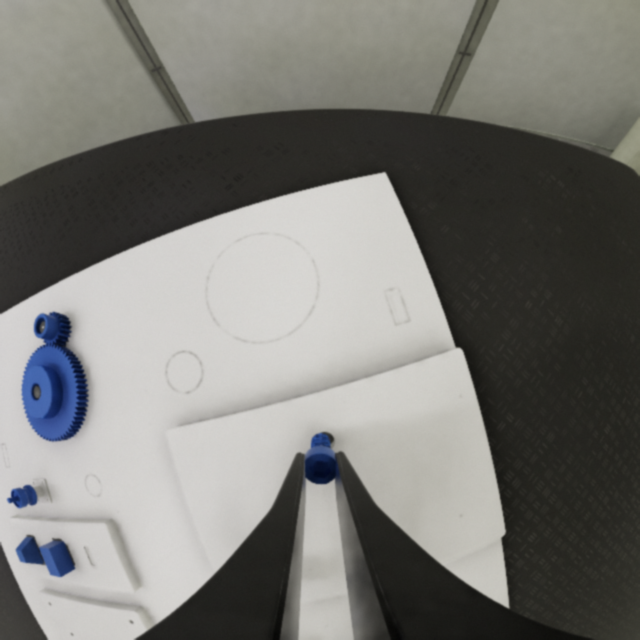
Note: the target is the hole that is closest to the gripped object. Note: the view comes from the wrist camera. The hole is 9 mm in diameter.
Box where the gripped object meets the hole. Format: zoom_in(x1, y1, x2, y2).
zoom_in(270, 390, 370, 490)
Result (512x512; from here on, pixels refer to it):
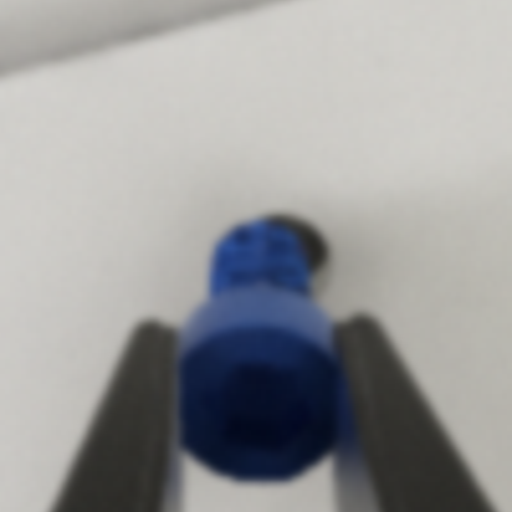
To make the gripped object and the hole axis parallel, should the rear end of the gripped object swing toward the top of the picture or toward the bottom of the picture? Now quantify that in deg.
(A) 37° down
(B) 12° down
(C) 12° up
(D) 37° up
C
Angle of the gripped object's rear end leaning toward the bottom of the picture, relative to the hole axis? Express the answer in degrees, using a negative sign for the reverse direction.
+12
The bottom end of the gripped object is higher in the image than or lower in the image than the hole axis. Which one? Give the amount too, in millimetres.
1 mm higher
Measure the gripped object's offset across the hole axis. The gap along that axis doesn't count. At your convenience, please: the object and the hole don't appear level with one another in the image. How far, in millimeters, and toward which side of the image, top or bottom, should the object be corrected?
Toward the bottom, 1 mm
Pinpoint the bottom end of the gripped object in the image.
x=259, y=263
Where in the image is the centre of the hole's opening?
x=279, y=265
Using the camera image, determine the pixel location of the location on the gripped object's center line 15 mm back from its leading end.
x=257, y=333
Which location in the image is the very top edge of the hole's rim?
x=279, y=214
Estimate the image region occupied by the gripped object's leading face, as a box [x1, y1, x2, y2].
[211, 219, 307, 306]
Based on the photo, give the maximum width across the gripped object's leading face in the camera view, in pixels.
96
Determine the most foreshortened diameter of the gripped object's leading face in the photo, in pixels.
87
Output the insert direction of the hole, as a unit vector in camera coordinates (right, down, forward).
[0.03, 0.21, 0.98]
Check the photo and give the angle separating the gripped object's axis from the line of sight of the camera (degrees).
22
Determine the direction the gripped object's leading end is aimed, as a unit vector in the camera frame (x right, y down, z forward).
[0.01, 0.00, 1.00]
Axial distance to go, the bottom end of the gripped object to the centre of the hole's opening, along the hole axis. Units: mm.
Can't tell exactly when looking along the axis: probably 0 to 8 mm. A side view would help.
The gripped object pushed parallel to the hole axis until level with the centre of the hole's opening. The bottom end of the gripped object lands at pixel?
x=260, y=256
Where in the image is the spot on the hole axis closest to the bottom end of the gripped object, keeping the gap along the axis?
x=278, y=272
